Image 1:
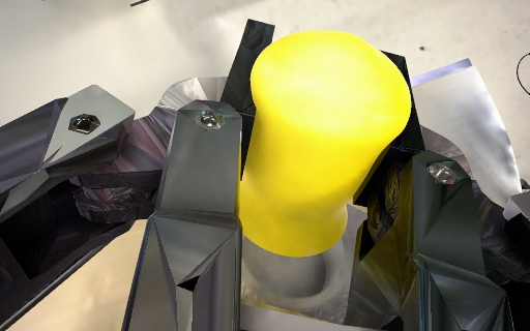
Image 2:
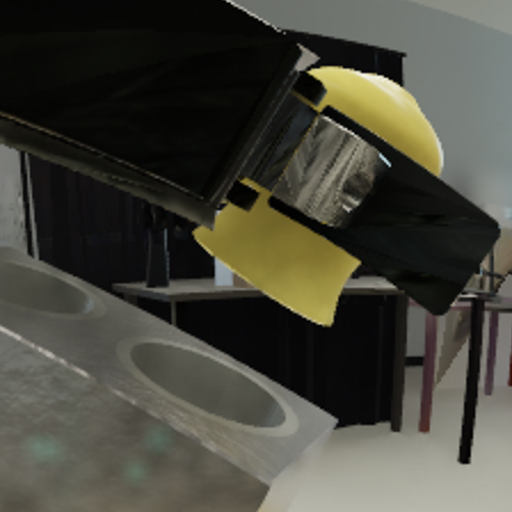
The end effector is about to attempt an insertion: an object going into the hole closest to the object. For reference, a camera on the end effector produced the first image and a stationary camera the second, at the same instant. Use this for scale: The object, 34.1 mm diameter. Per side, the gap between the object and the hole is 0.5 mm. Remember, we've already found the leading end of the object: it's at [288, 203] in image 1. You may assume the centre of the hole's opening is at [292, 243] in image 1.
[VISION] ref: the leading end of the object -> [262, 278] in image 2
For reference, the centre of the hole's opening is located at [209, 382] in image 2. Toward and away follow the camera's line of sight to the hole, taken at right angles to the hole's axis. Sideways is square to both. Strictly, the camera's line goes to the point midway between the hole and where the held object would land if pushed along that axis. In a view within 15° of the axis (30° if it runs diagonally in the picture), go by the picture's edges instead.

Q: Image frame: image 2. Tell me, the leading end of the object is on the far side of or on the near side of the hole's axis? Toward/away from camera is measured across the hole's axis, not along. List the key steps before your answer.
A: Image 2: leading end at [262, 278], hole at [209, 382]
Image 1: leading end at [288, 203], hole at [292, 243]
Let g be the gap along the axis, d the offset away from image 2's camera, and s the offset to the right in image 2
s ≈ 0.9 mm
In image 2 it looks 24.6 mm out along the axis: 0.95 g + 0.3 d = 24.6
In image 1 it looks -6.4 mm across the axis (right is positive): -0.96 d - 0.29 s = -6.4
Solving: g = 23.9 mm, d = 6.4 mm
So: Far side
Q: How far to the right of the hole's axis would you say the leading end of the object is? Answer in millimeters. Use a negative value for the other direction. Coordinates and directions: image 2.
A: +0.9
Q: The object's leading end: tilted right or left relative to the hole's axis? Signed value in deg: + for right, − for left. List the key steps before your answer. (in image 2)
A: Leading end at [262, 278]
30 mm back along its center line: [344, 161]
If it were straight, that would be at [322, 149]
The difference has a component of 24.9 px right
At about 5.14 px/mm, that's 24.9 / 5.14 = 4.8 mm
Its tail end leans asin(4.8 / 30) = 9° that way, so its leading end points left
So: -9
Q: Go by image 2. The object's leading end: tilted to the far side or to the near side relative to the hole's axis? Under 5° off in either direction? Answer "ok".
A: ok
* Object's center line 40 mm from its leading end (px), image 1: [331, 84]
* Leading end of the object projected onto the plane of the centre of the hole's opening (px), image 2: [216, 375]
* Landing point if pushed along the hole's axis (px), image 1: [274, 236]
